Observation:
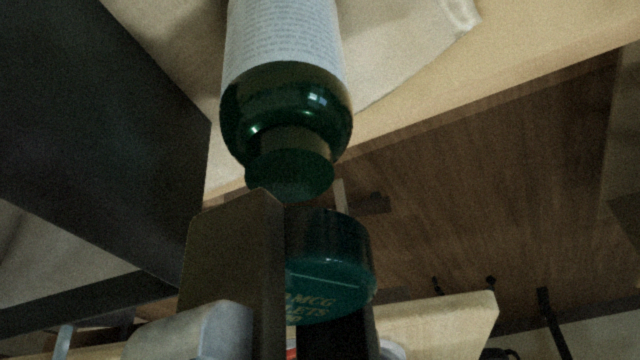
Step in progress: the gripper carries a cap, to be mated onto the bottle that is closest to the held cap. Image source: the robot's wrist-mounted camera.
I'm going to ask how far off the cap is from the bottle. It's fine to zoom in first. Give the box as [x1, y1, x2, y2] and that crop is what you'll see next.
[90, 0, 450, 360]
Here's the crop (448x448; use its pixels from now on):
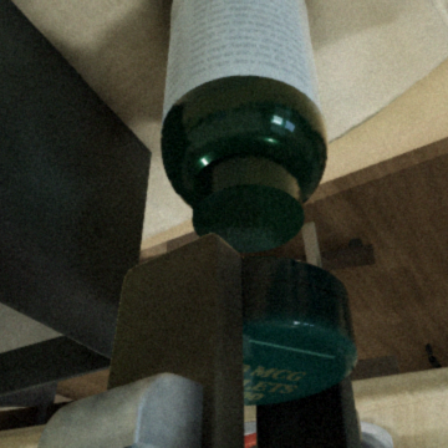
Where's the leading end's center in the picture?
[253, 308]
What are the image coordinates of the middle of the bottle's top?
[248, 221]
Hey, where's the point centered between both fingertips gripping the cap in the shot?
[247, 305]
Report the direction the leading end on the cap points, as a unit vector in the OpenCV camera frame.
[-0.08, -0.79, 0.61]
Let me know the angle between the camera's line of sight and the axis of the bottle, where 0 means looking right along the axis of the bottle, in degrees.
52.7 degrees
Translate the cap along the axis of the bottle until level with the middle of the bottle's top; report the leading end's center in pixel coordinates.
[248, 185]
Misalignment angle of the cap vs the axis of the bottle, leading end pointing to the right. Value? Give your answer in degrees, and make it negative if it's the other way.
0.0
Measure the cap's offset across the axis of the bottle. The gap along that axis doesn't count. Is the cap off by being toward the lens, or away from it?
Toward the lens, 14.9 mm.
